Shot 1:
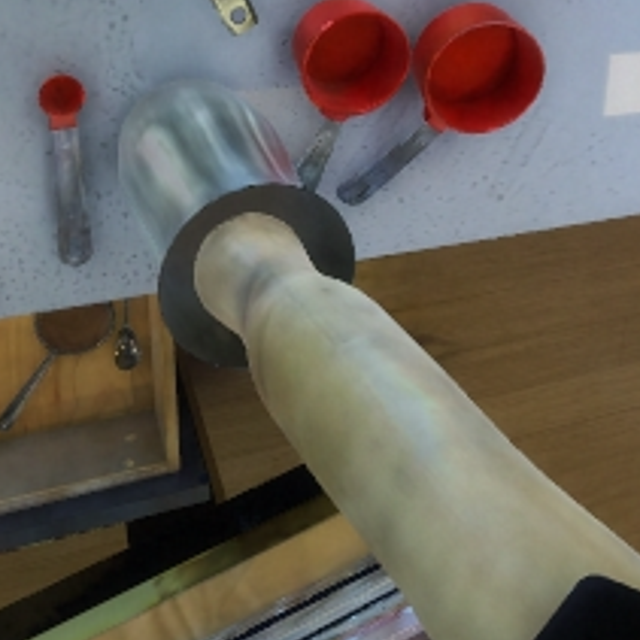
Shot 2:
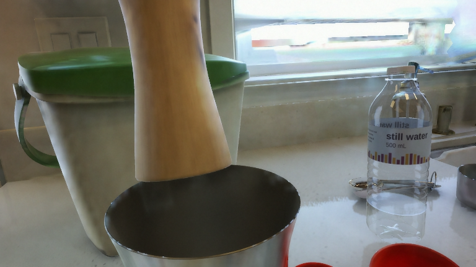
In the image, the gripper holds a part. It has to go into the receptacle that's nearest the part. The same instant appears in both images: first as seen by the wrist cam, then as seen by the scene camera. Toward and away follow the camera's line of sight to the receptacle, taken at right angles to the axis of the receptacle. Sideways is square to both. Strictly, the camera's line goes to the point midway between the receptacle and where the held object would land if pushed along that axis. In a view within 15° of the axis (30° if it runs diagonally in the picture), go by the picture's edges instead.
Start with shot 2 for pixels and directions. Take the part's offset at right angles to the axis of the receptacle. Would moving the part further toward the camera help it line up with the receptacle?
Yes
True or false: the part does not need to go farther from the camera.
True
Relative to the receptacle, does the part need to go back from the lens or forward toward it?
Forward toward the lens, 9.4 mm.
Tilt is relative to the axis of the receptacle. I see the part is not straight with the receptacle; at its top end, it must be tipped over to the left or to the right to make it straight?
It must be tipped to the right.
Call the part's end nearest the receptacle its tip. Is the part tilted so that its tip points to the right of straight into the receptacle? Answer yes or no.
yes
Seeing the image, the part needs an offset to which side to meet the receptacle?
The right
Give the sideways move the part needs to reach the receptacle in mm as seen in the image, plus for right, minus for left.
+7.4 mm
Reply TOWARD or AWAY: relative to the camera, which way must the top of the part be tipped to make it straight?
TOWARD
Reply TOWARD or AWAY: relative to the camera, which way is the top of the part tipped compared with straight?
AWAY
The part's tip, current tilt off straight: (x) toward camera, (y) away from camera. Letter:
x
